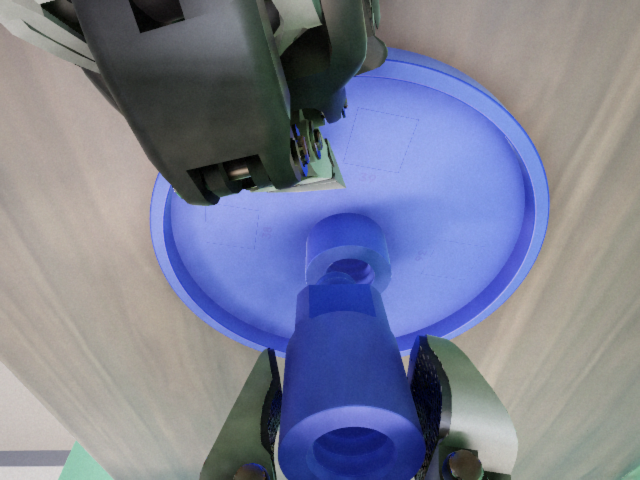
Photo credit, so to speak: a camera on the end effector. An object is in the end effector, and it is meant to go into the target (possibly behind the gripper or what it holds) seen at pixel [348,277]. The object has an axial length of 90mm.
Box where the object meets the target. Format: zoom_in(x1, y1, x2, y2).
zoom_in(230, 210, 460, 440)
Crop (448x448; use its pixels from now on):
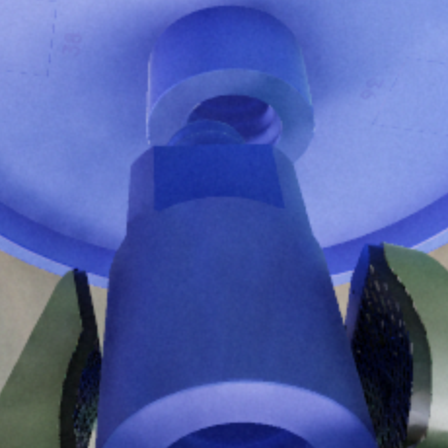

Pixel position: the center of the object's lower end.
(204, 147)

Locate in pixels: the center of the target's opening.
(231, 130)

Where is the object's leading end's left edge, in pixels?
(169, 149)

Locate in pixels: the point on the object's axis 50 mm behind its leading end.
(218, 289)

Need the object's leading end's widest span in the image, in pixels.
70 px

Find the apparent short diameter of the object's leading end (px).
58 px

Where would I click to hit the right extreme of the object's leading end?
(239, 144)

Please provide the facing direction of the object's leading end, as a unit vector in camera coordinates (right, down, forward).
[-0.02, -0.45, 0.89]

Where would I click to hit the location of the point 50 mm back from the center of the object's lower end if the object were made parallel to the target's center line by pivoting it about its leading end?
(212, 328)

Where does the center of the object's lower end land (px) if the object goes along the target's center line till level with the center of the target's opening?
(203, 131)

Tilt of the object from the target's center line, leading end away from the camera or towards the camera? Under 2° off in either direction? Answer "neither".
away

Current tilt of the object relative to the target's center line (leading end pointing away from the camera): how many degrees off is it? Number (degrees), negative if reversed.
14

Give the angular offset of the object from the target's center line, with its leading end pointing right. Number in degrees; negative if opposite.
-2

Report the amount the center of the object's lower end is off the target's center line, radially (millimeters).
7.0 mm

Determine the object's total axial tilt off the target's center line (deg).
14°
